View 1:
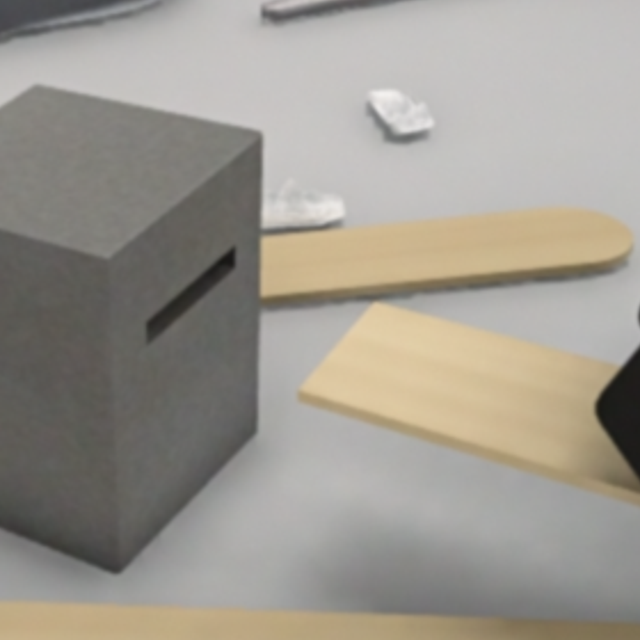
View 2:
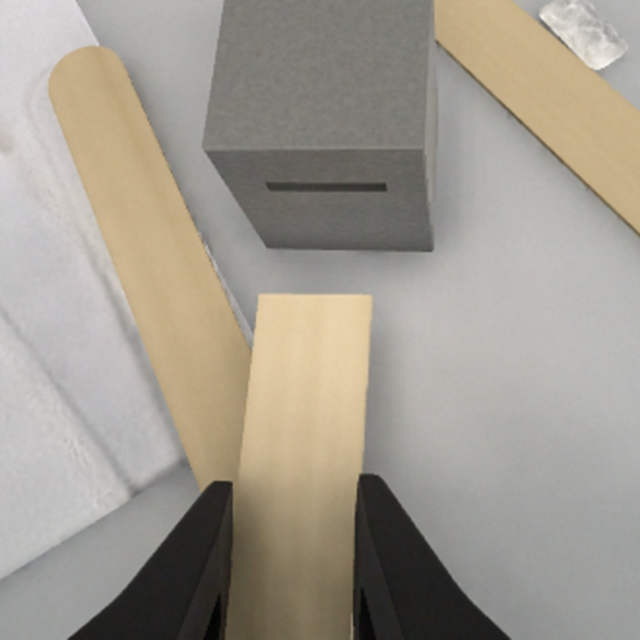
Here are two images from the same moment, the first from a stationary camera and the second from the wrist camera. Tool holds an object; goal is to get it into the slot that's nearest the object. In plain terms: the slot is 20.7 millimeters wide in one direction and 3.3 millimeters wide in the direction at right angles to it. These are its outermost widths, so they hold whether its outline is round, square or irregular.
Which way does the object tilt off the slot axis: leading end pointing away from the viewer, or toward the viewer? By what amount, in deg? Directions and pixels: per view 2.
0°
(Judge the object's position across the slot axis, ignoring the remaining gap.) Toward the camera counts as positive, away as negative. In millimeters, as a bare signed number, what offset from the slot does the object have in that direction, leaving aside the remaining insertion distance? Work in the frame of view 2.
-2
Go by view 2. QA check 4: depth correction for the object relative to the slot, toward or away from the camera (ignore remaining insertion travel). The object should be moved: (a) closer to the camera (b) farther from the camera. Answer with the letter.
a
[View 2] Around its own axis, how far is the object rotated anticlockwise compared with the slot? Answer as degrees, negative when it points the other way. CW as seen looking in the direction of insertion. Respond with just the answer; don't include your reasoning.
+4
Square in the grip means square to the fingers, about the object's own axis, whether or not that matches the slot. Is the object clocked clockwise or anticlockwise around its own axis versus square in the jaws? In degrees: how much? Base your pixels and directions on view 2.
15° anticlockwise
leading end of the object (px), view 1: [337, 350]
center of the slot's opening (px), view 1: [192, 294]
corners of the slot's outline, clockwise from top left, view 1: [146, 322], [235, 244], [235, 268], [146, 346]
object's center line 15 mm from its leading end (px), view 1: [466, 386]
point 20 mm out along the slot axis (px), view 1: [349, 337]
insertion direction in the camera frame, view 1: [-0.78, -0.27, 0.56]
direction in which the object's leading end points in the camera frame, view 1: [-0.78, -0.27, 0.56]
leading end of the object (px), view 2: [315, 295]
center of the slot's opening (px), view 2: [326, 187]
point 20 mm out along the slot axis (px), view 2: [316, 298]
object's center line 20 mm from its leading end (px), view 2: [304, 418]
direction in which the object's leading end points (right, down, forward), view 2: [0.08, -0.94, 0.34]
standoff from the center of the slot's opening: 19 mm
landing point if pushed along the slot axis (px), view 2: [324, 191]
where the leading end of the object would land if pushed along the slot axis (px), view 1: [190, 308]
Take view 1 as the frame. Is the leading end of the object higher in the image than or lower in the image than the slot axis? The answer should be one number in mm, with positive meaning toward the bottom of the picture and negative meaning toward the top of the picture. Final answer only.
+2
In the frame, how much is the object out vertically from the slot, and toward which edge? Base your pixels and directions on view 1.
2 mm, toward the bottom edge
